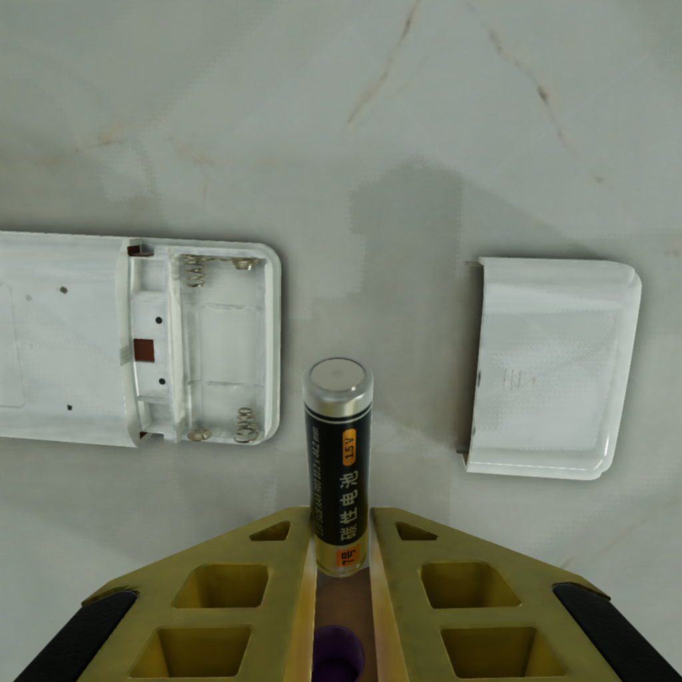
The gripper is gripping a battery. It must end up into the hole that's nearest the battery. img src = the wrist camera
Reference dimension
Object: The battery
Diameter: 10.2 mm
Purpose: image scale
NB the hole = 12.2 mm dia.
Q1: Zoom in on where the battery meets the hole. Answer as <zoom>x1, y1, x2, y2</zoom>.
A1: <zoom>120, 312, 490, 682</zoom>
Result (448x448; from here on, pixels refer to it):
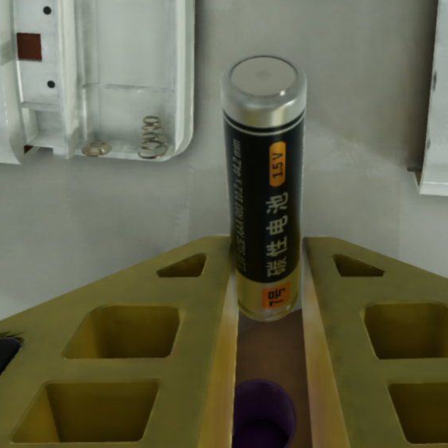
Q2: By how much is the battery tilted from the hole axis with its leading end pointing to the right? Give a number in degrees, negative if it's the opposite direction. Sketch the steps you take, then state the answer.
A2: Leading end at [266, 297]
30 mm back along its center line: [264, 163]
If it were straight, that would be at [262, 166]
The difference has a component of 2.1 px to the right
At about 7.66 px/mm, that's 2.1 / 7.66 = 0.3 mm
Its tail end leans asin(0.3 / 30) = 1° that way, so its leading end points to the left
Final answer: -1
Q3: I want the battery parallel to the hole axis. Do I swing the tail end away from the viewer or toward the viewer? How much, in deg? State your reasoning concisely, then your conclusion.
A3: If it were straight, the battery would be seen about 31° from end-on
It's seen about 32° from end-on
Its tail end leans 32 - 31 = 1° away from the viewer, so its leading end points toward the viewer
Final answer: 1 deg toward
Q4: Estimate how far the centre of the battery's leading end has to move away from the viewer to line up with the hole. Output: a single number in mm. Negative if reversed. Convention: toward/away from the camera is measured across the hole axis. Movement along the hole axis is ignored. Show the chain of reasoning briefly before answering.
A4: Leading end at [266, 297], hole at [257, 419]
Gap along the axis ≈ 24.6 mm
Pushed straight in, it lands at [268, 373]
Its miss has a component of 45.6 px away from the viewer
Scale that way ≈ 6.03 px/mm
Offset = 45.6 / 6.03 = 7.6 mm
Final answer: -7.6
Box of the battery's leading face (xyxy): [235, 269, 297, 327]
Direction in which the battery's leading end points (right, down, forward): [0.01, 0.83, 0.56]
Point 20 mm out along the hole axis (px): [254, 360]
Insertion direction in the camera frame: [0.01, 0.82, 0.57]
